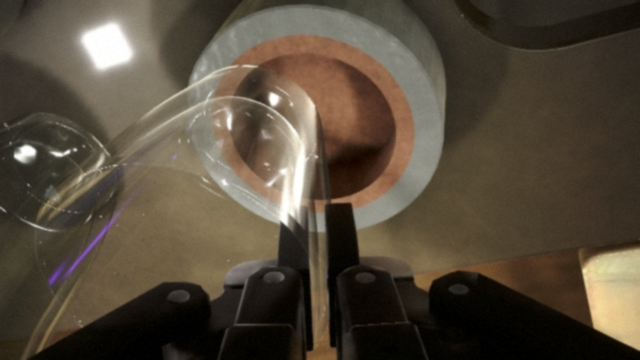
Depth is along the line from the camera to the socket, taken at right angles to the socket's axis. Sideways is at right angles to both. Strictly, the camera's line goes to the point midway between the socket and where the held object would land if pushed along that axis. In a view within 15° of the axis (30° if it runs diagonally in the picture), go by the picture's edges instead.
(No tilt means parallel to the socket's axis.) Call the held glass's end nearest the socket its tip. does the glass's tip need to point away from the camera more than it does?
yes
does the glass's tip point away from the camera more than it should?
no
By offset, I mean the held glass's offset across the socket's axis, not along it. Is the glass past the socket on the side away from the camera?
No
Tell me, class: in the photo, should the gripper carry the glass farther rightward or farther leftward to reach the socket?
It should carry it farther rightward.
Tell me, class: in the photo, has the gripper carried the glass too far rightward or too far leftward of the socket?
It has carried it too far leftward.
